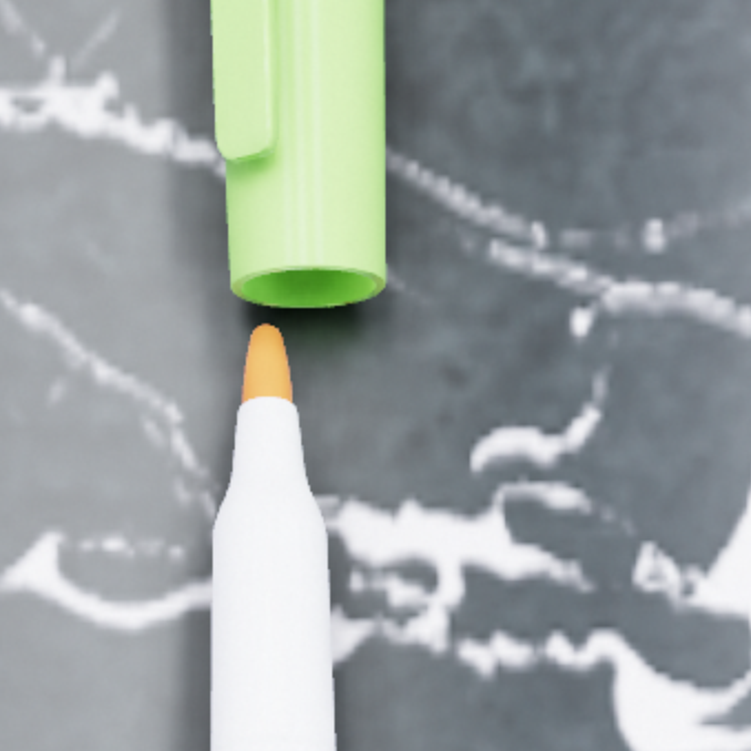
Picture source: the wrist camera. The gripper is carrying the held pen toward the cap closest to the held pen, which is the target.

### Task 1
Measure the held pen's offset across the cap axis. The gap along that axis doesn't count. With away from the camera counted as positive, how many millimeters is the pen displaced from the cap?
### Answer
3 mm

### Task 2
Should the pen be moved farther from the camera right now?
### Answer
No

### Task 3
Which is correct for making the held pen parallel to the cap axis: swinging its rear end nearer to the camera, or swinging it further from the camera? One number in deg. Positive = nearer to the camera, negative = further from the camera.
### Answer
-16

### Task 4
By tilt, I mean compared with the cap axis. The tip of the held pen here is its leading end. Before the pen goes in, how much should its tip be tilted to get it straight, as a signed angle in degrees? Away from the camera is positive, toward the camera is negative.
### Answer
-16°

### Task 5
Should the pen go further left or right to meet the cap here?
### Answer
right

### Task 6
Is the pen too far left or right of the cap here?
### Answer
left

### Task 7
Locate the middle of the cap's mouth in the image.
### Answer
(308, 288)

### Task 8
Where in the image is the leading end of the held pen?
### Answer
(266, 327)

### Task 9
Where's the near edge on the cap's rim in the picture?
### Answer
(308, 269)

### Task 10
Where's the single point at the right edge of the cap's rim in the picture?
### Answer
(375, 286)

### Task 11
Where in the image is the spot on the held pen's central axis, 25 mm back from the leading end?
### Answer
(272, 658)

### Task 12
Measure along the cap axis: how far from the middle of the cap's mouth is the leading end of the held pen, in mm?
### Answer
2 mm

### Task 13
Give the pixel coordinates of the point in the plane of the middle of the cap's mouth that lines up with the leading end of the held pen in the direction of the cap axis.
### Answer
(265, 300)

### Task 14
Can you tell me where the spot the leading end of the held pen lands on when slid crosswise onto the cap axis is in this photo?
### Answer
(309, 315)
